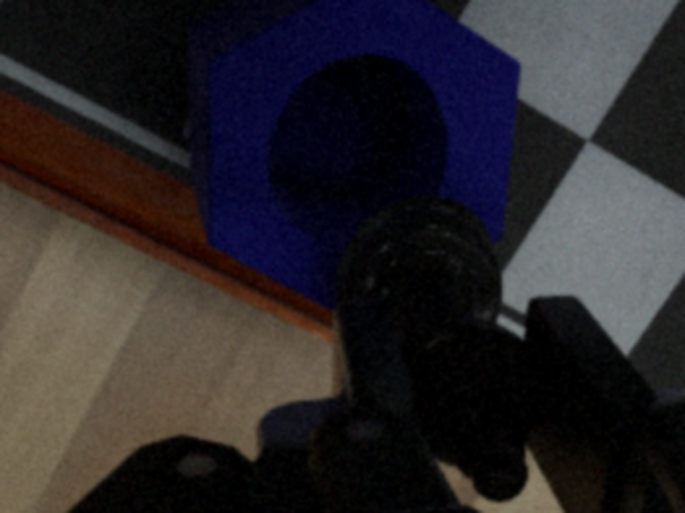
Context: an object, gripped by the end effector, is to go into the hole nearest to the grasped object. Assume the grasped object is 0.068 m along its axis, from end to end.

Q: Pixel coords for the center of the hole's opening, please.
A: (363, 156)

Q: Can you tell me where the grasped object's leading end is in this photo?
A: (419, 279)

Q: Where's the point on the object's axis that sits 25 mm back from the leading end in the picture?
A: (443, 337)

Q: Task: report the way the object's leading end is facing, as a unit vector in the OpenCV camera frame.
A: [-0.05, -0.48, 0.88]

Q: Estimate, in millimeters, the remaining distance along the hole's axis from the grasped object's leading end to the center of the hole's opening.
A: 5.2 mm

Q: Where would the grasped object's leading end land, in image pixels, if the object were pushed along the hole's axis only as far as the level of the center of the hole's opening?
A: (412, 269)

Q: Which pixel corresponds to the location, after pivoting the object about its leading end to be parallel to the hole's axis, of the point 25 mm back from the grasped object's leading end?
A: (458, 331)

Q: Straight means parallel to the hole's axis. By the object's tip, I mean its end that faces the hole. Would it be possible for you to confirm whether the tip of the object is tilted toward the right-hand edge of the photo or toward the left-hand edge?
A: It is tilted toward the right-hand edge.

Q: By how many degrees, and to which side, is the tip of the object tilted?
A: 5° to the right

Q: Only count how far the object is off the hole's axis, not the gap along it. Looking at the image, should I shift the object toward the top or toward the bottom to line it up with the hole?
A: Shift it toward the top of the image.

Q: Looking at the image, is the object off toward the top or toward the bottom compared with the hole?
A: It's off toward the bottom of the image.

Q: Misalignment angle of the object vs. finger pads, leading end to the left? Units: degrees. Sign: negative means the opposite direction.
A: -1

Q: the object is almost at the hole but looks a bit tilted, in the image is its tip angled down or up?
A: its tip is angled up.

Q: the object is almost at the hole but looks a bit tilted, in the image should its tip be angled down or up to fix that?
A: its tip should be angled down.
